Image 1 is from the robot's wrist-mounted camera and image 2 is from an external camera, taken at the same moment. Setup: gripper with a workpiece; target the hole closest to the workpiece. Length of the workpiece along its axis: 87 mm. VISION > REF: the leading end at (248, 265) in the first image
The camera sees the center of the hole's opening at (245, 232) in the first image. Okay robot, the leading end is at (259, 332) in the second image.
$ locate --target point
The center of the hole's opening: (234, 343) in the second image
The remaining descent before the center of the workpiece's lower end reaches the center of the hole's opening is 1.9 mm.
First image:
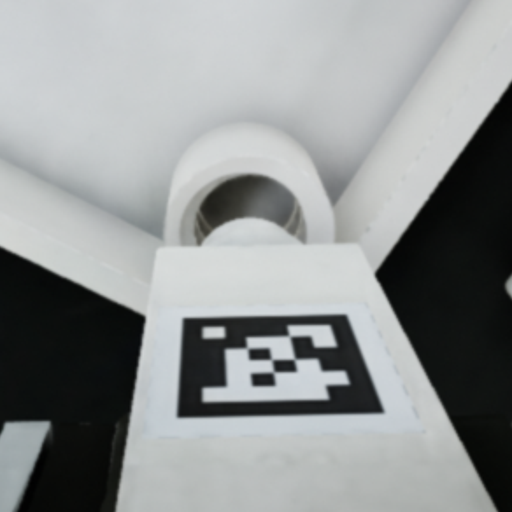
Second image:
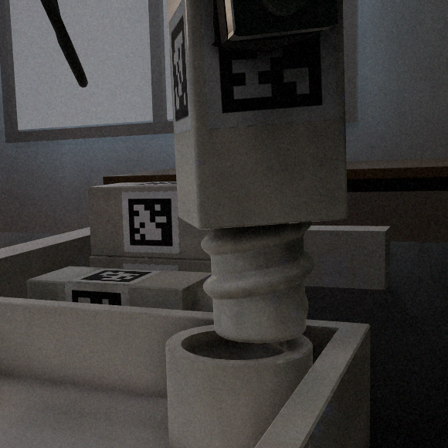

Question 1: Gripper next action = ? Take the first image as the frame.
Shift the workpiece 6 mm toward the camera. Then slide it straight in.
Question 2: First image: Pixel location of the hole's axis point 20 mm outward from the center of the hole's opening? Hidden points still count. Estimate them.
(249, 280)
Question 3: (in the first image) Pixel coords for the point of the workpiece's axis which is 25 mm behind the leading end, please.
(257, 331)
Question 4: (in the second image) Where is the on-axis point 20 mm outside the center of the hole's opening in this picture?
(232, 254)
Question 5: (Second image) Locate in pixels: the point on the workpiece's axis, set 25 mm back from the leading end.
(255, 221)
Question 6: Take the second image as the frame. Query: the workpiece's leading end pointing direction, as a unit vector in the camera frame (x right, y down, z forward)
[0.07, 0.99, 0.12]
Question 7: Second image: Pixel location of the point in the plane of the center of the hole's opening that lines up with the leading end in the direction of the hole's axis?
(259, 340)
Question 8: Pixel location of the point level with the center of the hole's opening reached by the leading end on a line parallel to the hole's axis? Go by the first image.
(247, 260)
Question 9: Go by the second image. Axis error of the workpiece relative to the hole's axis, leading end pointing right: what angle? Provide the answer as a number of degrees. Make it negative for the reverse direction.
1
